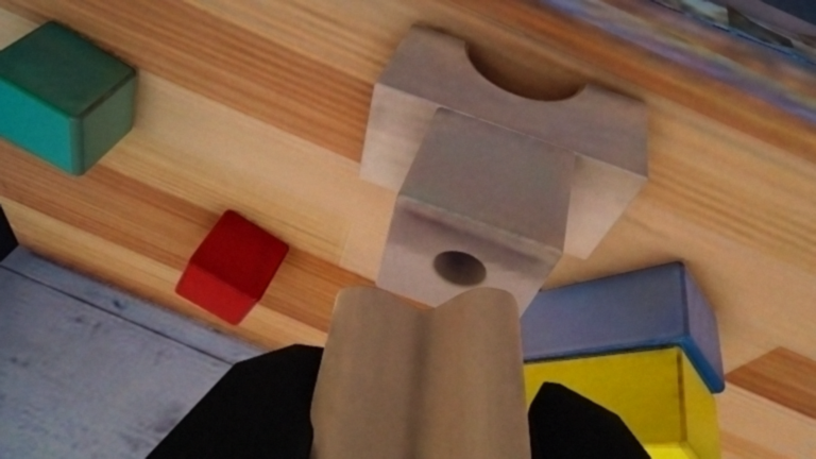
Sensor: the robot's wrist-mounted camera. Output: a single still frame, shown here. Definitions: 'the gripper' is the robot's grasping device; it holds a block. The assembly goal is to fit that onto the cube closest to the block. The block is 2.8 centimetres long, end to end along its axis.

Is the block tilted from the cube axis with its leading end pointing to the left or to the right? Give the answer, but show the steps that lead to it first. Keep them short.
Leading end at (430, 340)
10 mm back along its center line: (426, 406)
If it were straight, that would be at (410, 406)
The difference has a component of 15.2 px to the right
At about 7.85 px/mm, that's 15.2 / 7.85 = 1.9 mm
Its rear end leans asin(1.9 / 10) = 11° that way, so its leading end points to the left
So: Left
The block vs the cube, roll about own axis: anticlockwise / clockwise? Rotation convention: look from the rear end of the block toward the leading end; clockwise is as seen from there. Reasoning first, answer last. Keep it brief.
Across its leading end, its midline runs from (347, 339) to (516, 342)
Matched to the cube, that would run from (346, 324) to (511, 356)
So it's rolled about 17° anticlockwise
So: Anticlockwise
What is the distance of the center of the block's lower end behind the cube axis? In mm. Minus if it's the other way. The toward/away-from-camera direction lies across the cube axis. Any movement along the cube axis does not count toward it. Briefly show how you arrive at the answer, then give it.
Leading end at (430, 340), cube at (458, 273)
Gap along the axis ≈ 23.7 mm
Pushed straight on, it lands at (466, 223)
Its miss has a component of 49.7 px toward the viewer
Scale that way ≈ 3.57 px/mm
Offset = 49.7 / 3.57 = 13.9 mm
So: -13.9
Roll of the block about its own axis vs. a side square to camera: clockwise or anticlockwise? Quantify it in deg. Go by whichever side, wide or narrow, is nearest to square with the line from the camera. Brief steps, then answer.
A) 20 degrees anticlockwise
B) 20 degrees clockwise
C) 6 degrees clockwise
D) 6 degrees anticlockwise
Across its leading end, its midline runs from (347, 339) to (516, 342)
Square to the camera, that would run from (346, 334) to (515, 347)
So it's rolled about 6° anticlockwise
So: D
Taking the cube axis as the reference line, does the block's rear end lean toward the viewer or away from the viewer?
Toward
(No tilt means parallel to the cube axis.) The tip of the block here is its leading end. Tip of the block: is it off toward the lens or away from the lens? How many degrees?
Away from the lens, 6°
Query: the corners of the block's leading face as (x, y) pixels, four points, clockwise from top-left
(331, 283), (521, 284), (512, 388), (360, 383)
